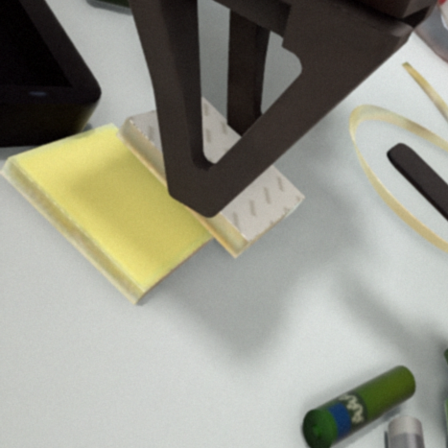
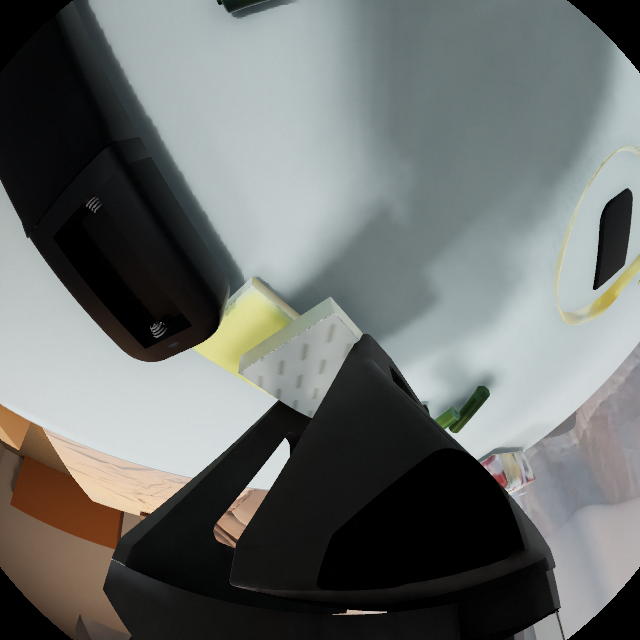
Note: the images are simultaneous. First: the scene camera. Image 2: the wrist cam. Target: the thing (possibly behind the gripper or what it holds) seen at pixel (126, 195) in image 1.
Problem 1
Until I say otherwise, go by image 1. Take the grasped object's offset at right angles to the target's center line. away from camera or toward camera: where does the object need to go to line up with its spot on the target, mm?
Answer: toward camera, 14 mm
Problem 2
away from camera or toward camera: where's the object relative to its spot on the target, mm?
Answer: away from camera, 14 mm
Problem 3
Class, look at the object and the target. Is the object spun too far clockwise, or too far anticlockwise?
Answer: clockwise
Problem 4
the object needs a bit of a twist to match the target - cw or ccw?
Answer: ccw
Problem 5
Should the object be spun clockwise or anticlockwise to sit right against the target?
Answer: anticlockwise
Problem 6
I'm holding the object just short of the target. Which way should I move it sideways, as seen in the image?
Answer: Left.
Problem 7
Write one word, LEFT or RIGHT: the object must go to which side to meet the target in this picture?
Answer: LEFT
